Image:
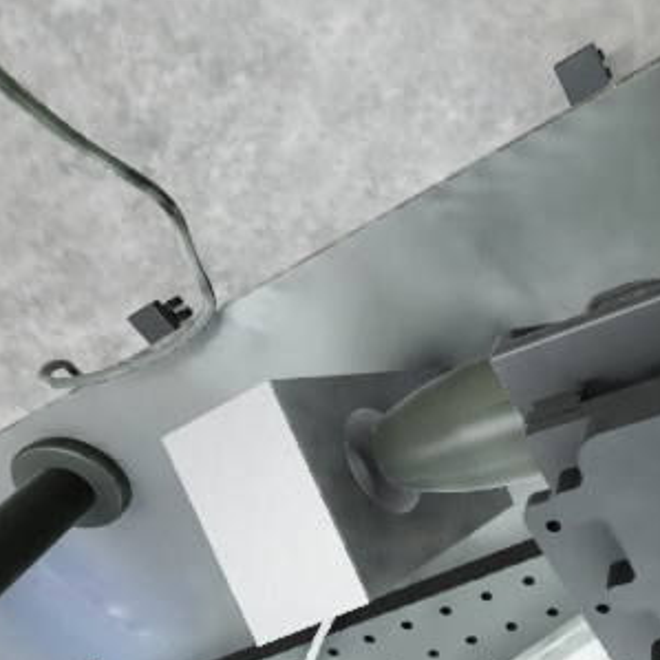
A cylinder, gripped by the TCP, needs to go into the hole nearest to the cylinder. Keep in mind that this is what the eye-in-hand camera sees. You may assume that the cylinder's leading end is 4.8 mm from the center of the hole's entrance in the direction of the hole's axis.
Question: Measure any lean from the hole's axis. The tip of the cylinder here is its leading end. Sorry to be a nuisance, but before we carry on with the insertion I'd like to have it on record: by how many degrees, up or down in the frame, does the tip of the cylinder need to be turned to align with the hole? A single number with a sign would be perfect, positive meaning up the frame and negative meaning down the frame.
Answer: -6°
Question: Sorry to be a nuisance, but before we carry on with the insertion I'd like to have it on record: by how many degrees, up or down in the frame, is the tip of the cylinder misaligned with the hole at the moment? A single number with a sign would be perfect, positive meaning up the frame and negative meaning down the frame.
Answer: +6°
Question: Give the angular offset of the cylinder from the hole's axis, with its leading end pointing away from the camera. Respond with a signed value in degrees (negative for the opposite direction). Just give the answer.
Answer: 3
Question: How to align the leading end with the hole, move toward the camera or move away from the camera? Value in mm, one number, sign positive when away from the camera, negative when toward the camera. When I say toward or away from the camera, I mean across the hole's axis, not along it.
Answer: 0.2
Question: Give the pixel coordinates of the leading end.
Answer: [395, 453]
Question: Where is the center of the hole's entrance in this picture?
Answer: [385, 460]
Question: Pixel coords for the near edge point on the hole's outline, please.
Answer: [353, 474]
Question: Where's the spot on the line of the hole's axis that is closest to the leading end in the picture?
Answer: [396, 454]
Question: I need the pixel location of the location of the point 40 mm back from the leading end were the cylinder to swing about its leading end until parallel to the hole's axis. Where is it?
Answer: [501, 404]
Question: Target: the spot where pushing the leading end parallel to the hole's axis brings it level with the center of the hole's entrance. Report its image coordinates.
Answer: [384, 459]
